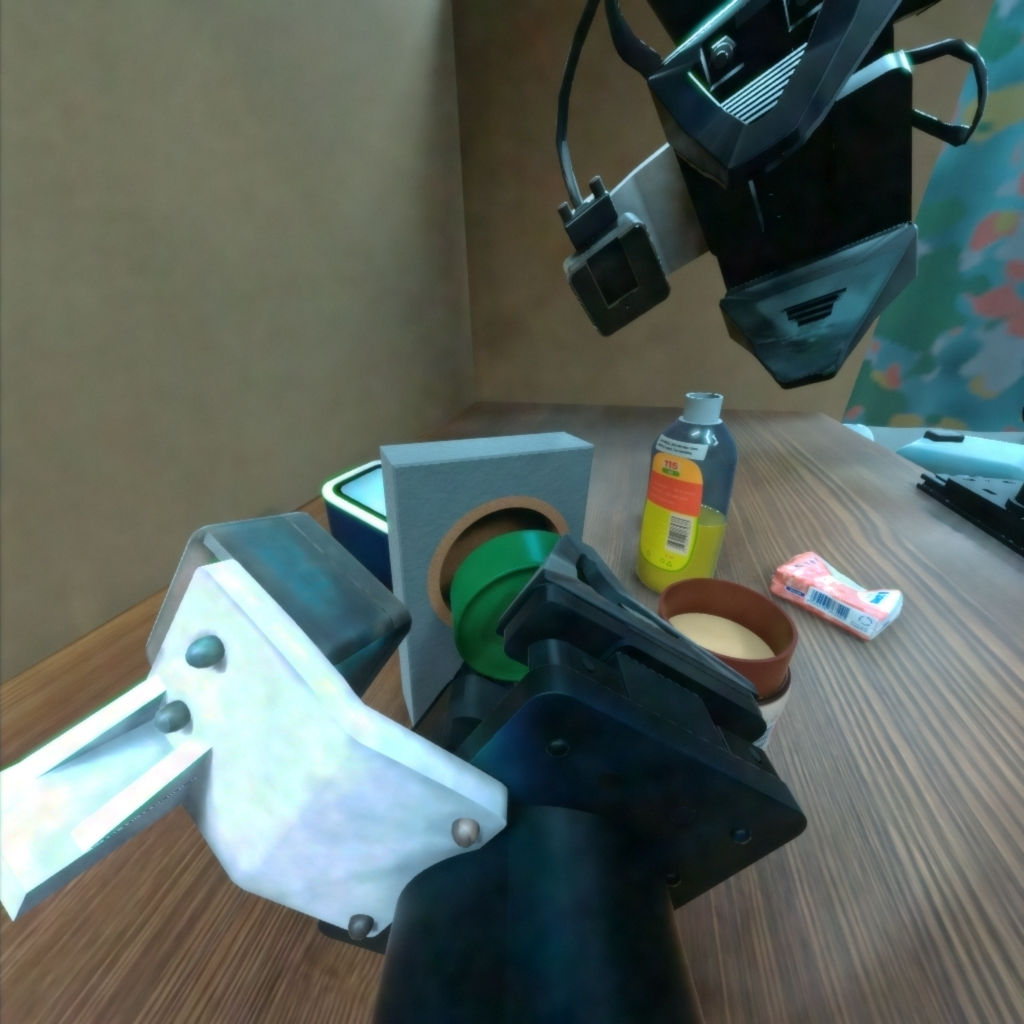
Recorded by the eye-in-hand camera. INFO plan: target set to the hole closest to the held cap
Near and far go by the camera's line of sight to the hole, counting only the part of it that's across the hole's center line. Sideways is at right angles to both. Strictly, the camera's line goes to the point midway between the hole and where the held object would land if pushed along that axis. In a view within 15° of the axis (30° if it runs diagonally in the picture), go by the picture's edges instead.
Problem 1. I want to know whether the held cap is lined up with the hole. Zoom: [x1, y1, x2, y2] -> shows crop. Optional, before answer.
[370, 430, 640, 700]
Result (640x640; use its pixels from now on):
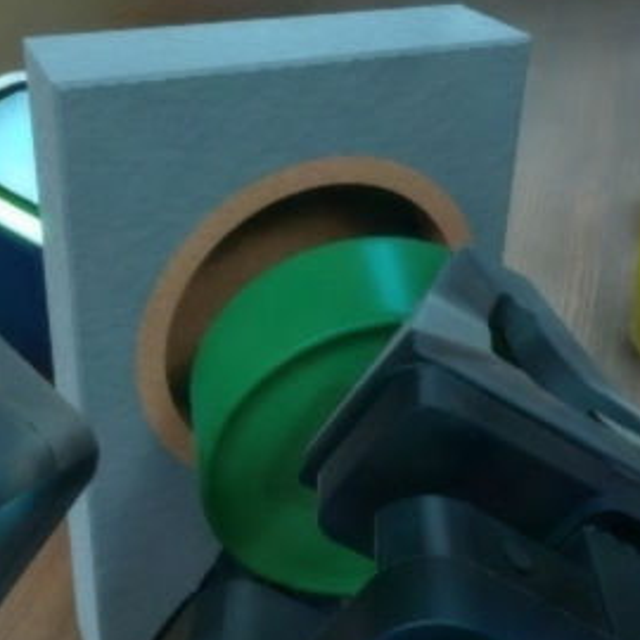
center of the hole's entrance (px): (319, 330)
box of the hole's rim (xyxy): [164, 183, 455, 462]
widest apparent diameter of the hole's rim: 322 px
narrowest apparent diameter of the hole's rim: 243 px
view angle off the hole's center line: 41°

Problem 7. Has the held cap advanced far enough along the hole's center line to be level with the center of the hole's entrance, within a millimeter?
no
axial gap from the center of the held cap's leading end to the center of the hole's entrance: 0.0197 m
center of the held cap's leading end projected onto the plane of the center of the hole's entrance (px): (319, 331)

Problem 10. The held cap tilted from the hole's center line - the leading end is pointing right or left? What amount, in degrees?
15° right

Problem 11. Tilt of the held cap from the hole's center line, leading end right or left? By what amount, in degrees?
15° right
